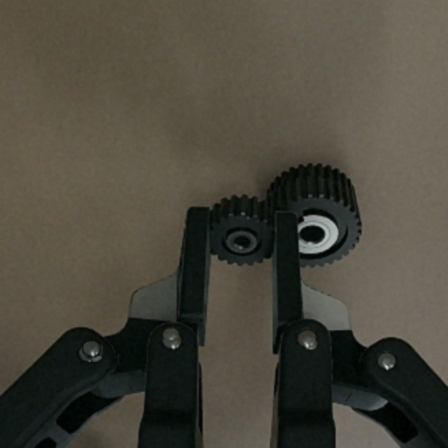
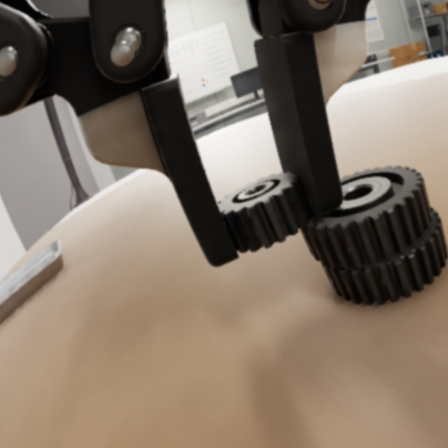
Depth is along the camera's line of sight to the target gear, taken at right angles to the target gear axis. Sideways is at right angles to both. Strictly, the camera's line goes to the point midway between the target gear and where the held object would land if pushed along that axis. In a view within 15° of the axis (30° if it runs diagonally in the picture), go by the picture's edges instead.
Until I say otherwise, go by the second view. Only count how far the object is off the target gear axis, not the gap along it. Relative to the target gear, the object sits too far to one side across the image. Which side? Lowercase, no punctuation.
left
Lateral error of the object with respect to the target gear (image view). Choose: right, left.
Left
